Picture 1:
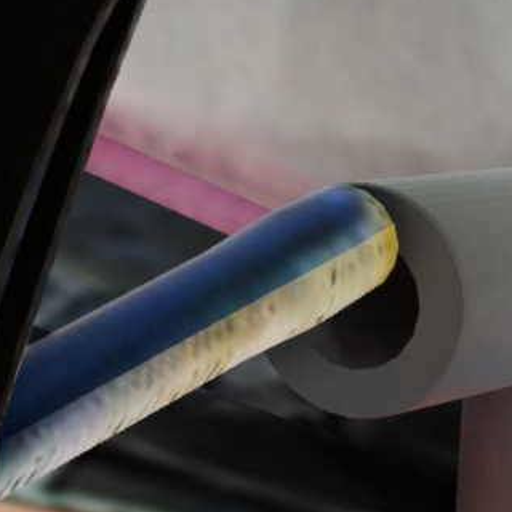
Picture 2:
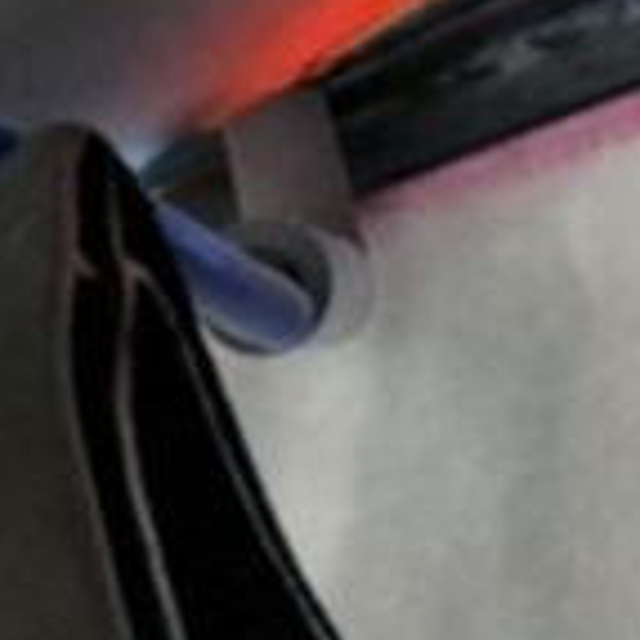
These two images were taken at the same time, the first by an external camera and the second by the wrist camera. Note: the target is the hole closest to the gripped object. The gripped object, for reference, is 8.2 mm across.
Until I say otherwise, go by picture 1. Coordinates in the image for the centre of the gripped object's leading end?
[347, 239]
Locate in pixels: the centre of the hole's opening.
[356, 301]
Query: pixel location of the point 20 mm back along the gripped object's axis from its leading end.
[211, 313]
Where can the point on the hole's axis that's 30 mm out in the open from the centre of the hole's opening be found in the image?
[150, 336]
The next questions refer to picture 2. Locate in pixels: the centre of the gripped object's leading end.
[280, 317]
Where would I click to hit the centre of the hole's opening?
[261, 286]
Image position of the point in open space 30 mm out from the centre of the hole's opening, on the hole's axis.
[199, 279]
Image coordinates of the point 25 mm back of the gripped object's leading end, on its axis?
[210, 276]
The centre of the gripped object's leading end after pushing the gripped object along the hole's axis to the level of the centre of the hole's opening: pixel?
[282, 317]
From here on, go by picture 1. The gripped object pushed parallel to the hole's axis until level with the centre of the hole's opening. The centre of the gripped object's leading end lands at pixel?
[357, 237]
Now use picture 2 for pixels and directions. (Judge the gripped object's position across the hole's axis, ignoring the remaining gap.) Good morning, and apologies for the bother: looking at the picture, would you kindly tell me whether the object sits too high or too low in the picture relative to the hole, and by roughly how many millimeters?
Too low, by 3.9 mm
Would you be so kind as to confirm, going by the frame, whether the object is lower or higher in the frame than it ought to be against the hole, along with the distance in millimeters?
Lower, 3.9 mm
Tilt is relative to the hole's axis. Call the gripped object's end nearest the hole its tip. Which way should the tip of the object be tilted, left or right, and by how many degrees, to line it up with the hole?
Left, 5 degrees
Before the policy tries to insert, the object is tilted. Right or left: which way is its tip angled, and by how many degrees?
Right, 5 degrees
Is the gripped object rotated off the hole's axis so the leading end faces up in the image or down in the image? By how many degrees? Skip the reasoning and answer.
10 deg down
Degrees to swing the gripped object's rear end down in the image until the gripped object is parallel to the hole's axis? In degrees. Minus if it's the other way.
10
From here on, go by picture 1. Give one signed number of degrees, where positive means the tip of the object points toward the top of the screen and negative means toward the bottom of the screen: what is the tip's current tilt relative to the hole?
11
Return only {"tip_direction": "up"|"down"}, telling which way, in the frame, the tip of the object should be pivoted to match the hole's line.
{"tip_direction": "down"}
